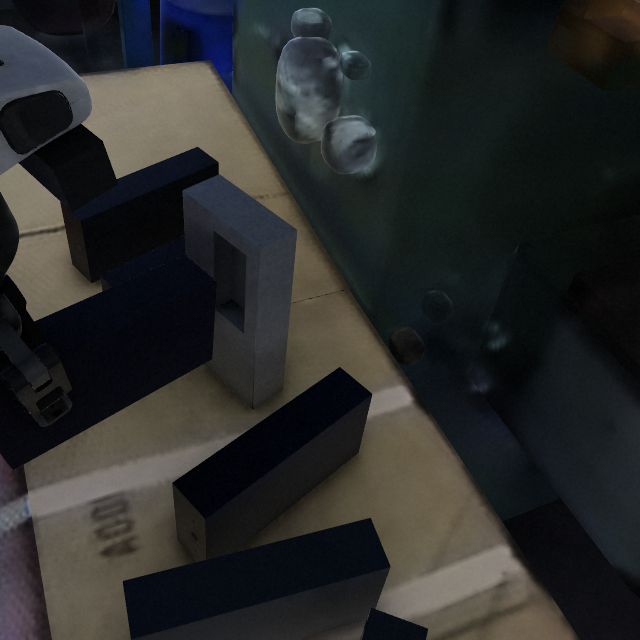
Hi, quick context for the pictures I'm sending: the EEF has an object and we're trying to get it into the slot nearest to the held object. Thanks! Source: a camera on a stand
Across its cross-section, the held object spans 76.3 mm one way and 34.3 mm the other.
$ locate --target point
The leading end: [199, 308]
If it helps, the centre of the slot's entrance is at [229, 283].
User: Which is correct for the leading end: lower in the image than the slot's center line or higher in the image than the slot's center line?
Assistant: lower
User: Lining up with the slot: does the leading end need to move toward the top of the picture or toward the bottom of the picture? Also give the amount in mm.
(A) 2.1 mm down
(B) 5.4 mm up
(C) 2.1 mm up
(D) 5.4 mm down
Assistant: B
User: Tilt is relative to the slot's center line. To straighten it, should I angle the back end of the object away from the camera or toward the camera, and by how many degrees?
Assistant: Away from the camera, 1.9 degrees
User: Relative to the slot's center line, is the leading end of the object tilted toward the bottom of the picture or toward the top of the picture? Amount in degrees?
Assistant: 2.0° down
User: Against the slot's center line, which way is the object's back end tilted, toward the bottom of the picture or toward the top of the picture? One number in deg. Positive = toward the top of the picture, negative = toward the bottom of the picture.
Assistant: 2.0
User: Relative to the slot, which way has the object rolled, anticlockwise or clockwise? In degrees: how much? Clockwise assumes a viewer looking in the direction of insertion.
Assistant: 1.2° clockwise
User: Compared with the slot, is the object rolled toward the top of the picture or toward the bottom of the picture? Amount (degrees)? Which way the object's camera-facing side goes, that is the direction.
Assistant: 1.2° down
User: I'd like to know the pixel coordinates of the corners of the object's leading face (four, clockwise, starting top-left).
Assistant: [185, 254], [217, 281], [212, 359], [184, 332]
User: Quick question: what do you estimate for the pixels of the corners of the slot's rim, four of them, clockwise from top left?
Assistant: [213, 230], [246, 255], [244, 333], [214, 308]
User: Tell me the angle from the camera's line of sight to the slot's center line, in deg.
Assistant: 61.7
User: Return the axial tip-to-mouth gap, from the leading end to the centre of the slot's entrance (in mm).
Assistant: 33.1
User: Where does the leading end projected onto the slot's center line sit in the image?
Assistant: [193, 303]
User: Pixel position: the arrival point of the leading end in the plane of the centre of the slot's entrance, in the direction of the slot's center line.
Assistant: [235, 288]
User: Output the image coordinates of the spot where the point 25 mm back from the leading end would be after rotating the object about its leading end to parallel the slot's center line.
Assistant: [170, 324]
